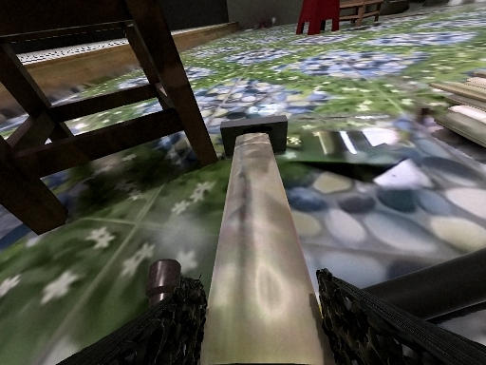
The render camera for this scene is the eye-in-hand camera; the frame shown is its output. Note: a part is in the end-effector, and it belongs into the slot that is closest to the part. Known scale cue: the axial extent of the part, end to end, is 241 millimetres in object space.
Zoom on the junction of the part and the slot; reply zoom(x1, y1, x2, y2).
zoom(200, 90, 350, 240)
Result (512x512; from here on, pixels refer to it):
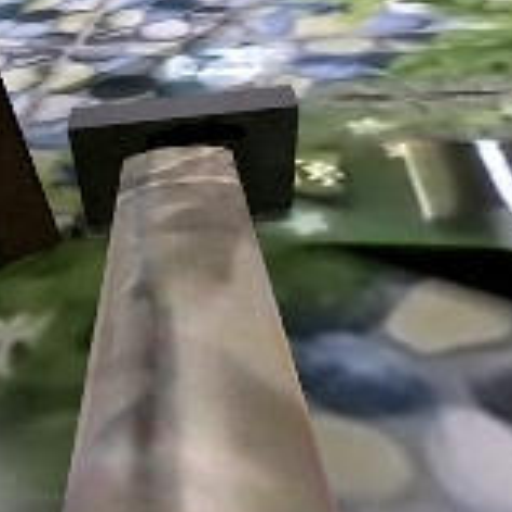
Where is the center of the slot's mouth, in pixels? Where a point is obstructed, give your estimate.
[194, 133]
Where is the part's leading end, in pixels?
[177, 157]
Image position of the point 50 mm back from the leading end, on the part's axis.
[179, 199]
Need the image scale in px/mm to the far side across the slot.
2.0
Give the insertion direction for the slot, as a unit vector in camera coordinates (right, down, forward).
[0.00, -0.68, 0.73]
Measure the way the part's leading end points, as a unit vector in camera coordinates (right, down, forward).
[0.03, -0.53, 0.85]
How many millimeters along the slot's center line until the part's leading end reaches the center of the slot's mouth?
Can't tell exactly from this far: probably 27 to 58 mm. A closer look would help.
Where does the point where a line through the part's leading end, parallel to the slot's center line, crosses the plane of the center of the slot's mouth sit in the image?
[174, 123]
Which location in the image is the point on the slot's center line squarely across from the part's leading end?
[198, 168]
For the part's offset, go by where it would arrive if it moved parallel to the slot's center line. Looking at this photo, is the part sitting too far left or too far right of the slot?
It's sitting too far left.
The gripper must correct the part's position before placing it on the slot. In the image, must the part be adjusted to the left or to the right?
To the right
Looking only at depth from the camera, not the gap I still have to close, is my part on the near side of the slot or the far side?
It's on the near side.
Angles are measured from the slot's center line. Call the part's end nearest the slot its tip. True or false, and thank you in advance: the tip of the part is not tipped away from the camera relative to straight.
False
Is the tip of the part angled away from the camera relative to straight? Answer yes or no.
yes
